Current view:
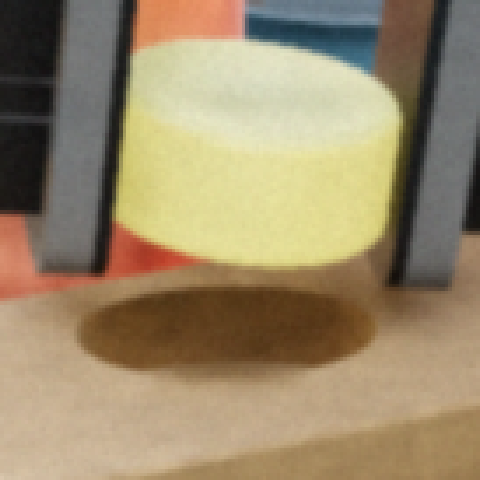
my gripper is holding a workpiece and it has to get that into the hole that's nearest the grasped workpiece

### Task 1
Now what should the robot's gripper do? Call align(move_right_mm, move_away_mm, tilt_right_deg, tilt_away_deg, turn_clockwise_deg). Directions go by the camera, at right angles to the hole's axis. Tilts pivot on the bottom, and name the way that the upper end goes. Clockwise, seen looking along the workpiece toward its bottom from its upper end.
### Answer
align(-1.6, -3.7, -8, 5, 0)
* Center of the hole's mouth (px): [226, 331]
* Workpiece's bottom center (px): [240, 214]
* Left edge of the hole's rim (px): [75, 334]
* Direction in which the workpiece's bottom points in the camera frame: [-0.13, 0.91, 0.40]
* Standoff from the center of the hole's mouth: 11.1 mm
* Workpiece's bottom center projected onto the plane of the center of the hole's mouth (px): [242, 319]
